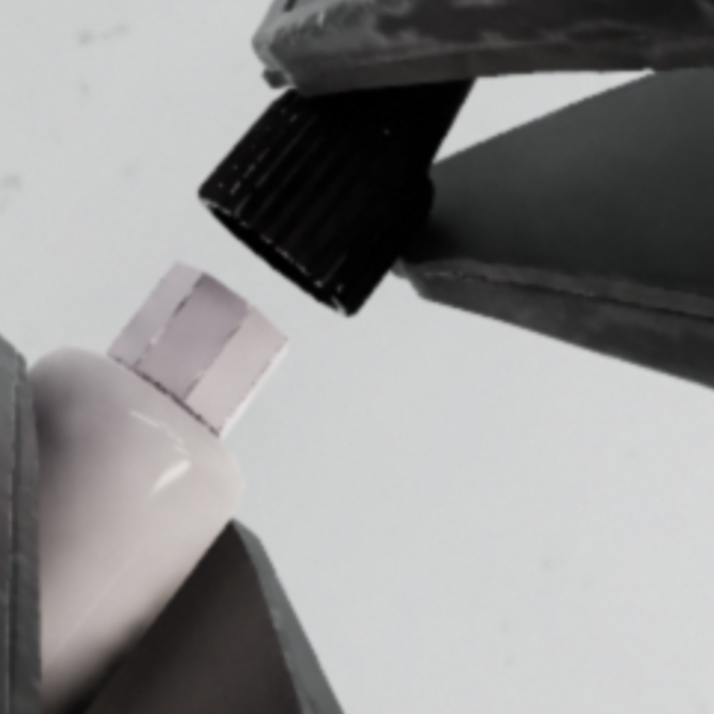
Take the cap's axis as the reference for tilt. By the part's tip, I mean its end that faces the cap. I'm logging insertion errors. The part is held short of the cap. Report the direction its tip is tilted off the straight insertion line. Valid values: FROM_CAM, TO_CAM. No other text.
FROM_CAM
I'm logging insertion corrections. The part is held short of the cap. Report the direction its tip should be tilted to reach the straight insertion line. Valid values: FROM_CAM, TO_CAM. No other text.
TO_CAM
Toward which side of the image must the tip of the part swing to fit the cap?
Right
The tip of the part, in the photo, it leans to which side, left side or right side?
left
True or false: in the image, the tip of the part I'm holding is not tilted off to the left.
False
